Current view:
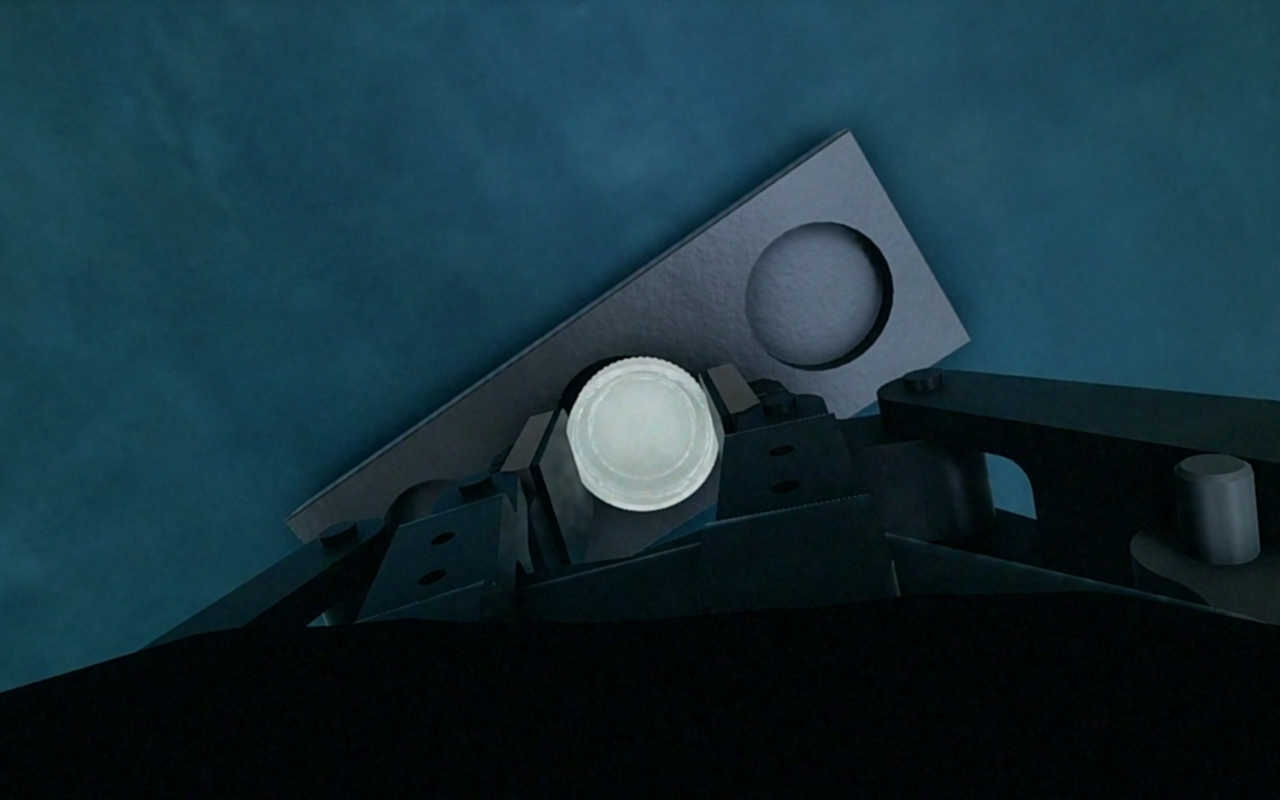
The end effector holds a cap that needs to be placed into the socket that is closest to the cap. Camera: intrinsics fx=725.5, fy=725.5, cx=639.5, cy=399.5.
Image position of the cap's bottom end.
(642, 424)
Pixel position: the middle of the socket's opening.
(626, 426)
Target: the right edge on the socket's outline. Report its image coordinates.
(698, 426)
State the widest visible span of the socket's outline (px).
143 px
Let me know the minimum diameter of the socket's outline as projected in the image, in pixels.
137 px
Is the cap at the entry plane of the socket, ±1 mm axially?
yes
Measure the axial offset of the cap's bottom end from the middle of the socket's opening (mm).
0.7 mm
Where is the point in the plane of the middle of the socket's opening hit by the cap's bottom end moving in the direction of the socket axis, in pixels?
(642, 423)
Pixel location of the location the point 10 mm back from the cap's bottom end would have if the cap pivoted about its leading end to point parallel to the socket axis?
(642, 438)
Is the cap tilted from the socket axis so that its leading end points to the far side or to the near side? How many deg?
0°
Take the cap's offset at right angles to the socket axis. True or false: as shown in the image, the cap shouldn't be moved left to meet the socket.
False
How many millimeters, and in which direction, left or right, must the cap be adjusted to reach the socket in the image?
3.3 mm, left
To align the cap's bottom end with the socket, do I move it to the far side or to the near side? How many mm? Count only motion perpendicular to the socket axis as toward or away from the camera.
far side, 0.6 mm
